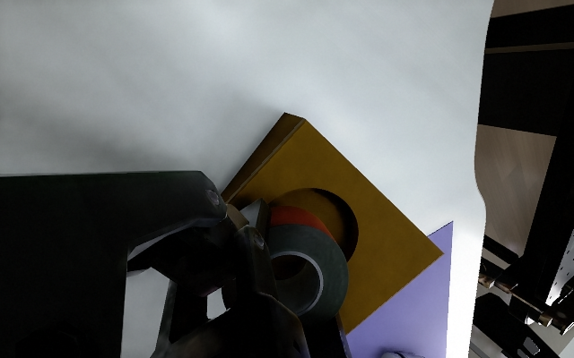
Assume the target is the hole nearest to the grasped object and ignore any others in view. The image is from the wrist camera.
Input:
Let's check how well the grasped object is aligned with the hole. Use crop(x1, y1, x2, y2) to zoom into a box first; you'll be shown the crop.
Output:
crop(180, 108, 430, 358)
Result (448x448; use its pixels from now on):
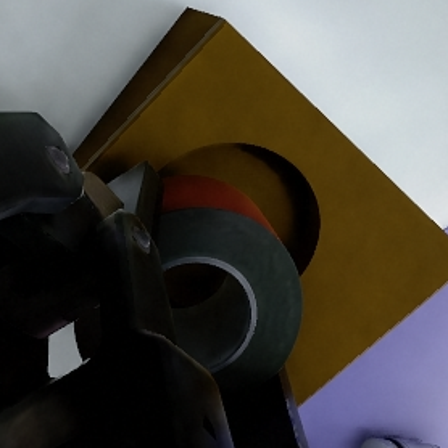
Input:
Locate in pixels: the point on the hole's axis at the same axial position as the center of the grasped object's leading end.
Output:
(227, 241)
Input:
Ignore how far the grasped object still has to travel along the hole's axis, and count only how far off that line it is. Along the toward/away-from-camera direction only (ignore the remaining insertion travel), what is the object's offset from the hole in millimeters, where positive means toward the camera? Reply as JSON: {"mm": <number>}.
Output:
{"mm": -6}
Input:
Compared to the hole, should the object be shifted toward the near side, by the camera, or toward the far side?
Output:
Toward the near side, 6 mm.
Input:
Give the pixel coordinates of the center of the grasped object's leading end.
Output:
(181, 264)
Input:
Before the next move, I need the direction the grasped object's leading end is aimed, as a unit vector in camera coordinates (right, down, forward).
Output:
[-0.12, -0.19, 0.98]
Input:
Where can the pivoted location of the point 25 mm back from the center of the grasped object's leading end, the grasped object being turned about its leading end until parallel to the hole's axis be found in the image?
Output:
(180, 324)
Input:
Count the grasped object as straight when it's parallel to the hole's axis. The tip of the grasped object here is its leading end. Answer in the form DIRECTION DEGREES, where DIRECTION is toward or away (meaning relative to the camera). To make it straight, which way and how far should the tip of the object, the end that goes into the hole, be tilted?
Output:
toward 4
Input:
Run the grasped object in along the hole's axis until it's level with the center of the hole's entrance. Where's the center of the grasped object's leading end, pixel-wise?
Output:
(181, 253)
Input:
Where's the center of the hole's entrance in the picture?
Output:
(226, 232)
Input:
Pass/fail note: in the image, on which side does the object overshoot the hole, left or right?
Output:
Left
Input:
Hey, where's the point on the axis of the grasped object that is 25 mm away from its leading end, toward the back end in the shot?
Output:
(192, 316)
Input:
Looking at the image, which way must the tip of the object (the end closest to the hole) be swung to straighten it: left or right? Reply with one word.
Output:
right
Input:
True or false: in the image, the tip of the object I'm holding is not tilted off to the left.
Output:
False
